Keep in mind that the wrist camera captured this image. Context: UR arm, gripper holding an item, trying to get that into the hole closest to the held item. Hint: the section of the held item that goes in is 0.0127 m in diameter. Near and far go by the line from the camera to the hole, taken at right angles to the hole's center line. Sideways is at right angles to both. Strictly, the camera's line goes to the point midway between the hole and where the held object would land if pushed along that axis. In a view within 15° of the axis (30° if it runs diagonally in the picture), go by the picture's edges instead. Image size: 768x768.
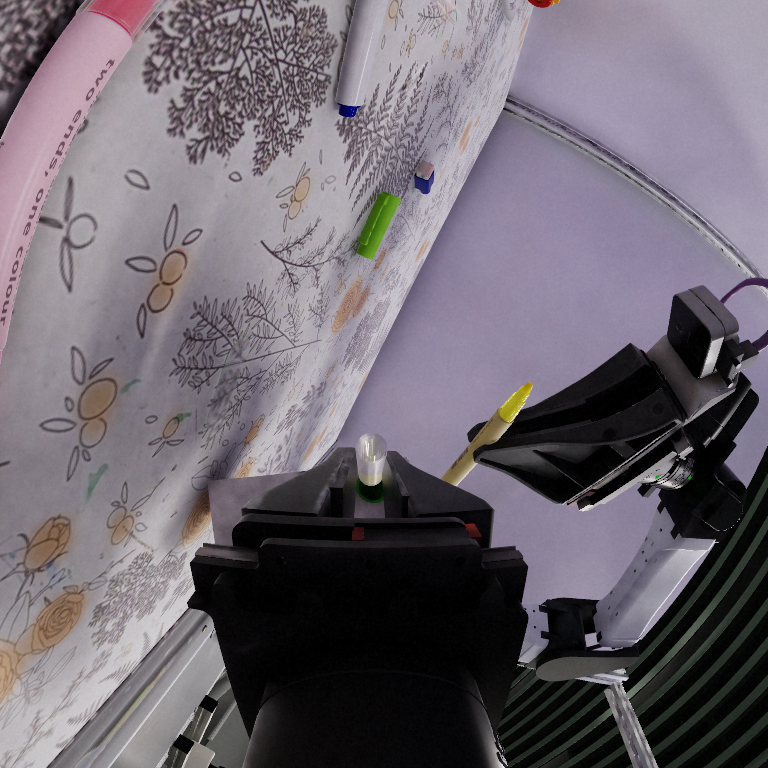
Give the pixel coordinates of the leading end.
[370, 474]
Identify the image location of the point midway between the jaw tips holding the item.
[370, 478]
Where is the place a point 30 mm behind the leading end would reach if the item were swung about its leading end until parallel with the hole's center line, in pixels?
[388, 443]
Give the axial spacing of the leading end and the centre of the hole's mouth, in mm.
9.5 mm
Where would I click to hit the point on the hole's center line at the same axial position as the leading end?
[377, 479]
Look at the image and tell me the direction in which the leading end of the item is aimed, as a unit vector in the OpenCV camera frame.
[-0.04, 0.49, 0.87]
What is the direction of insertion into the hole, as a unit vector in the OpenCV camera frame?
[-0.29, 0.64, 0.72]
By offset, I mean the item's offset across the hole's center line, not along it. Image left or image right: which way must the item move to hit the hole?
Image right
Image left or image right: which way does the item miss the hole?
Image left
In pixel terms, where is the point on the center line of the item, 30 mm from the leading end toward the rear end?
[371, 454]
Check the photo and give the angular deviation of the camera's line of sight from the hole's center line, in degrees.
30 degrees
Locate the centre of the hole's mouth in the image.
[372, 487]
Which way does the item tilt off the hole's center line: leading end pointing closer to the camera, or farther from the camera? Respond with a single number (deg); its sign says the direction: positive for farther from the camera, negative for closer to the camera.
17
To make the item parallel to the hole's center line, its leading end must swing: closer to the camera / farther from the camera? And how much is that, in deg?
Closer, 17 degrees
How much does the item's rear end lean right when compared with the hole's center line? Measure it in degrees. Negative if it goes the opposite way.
-7
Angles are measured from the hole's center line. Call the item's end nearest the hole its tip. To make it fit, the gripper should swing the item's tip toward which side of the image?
Left
